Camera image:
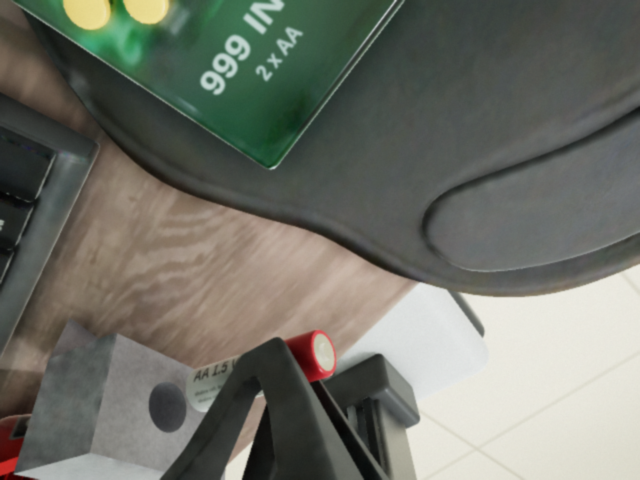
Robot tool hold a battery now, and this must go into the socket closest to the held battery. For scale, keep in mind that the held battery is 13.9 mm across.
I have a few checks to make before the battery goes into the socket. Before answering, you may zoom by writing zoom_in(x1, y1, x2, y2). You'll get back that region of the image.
zoom_in(90, 210, 360, 480)
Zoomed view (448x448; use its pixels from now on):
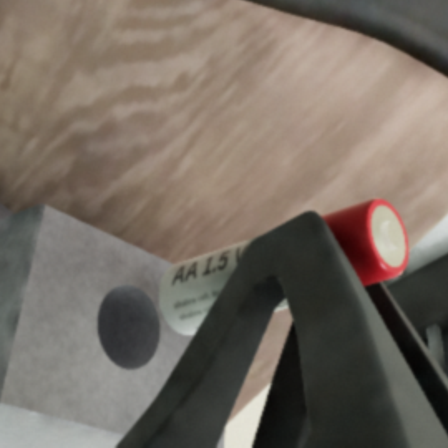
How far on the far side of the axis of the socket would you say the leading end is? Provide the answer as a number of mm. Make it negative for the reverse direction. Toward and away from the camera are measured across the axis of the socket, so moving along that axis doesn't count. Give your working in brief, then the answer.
Leading end at (182, 299), socket at (129, 326)
Gap along the axis ≈ 8.4 mm
Pushed straight in, it lands at (151, 308)
Its miss has a component of 25.3 px further from the camera
Scale that way ≈ 3.78 px/mm
Offset = 25.3 / 3.78 = 6.7 mm
Answer: 6.7
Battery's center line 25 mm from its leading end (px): (281, 268)
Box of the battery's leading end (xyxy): [156, 264, 207, 335]
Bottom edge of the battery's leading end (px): (191, 335)
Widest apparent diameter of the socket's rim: 85 px
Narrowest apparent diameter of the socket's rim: 62 px
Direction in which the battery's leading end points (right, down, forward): [-0.83, 0.35, 0.43]
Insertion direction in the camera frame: [-0.84, 0.35, 0.42]
